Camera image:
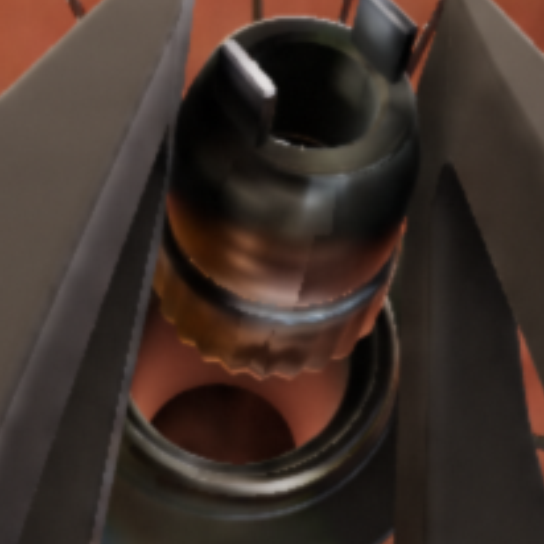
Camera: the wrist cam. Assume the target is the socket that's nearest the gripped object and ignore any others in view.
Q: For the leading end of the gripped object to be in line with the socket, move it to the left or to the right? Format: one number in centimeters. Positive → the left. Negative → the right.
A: 0.17
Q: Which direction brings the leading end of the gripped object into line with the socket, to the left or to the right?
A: left
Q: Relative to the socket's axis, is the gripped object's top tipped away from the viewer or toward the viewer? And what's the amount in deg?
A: 8 degrees away
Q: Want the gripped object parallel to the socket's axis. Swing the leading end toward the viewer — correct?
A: no
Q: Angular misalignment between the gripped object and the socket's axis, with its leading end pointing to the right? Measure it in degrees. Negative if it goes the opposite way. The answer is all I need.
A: -1
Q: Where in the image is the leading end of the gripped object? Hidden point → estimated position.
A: [265, 286]
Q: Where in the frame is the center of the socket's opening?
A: [239, 337]
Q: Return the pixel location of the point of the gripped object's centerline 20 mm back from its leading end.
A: [291, 171]
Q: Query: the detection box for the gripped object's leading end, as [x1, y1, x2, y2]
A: [155, 198, 373, 385]
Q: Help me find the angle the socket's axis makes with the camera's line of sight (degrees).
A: 20
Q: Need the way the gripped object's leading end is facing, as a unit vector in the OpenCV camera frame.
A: [-0.13, 0.69, 0.72]
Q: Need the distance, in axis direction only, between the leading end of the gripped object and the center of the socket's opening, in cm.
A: 1.67
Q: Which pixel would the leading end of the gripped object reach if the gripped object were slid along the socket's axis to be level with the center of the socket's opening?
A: [254, 340]
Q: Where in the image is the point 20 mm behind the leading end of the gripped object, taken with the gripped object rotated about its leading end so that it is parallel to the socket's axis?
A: [284, 197]
